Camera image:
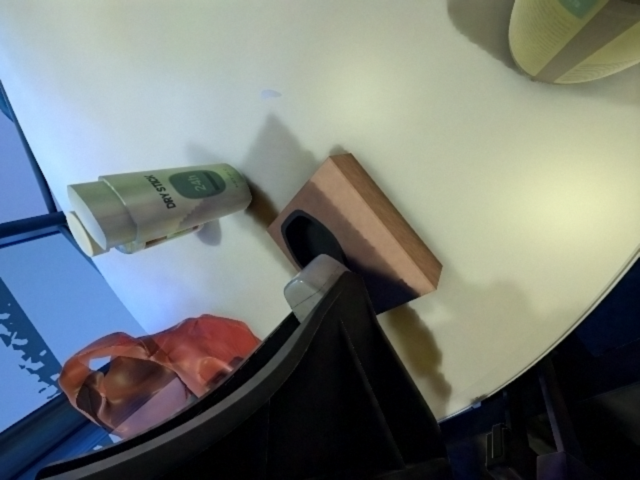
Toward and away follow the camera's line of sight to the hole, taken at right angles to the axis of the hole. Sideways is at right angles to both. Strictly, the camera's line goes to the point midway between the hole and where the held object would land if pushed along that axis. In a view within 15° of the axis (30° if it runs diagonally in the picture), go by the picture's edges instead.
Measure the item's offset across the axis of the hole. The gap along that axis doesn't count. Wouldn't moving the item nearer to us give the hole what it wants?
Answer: No
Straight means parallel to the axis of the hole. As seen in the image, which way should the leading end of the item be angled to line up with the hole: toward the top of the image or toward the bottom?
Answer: bottom
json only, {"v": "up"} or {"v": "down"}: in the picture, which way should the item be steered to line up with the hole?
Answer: {"v": "up"}
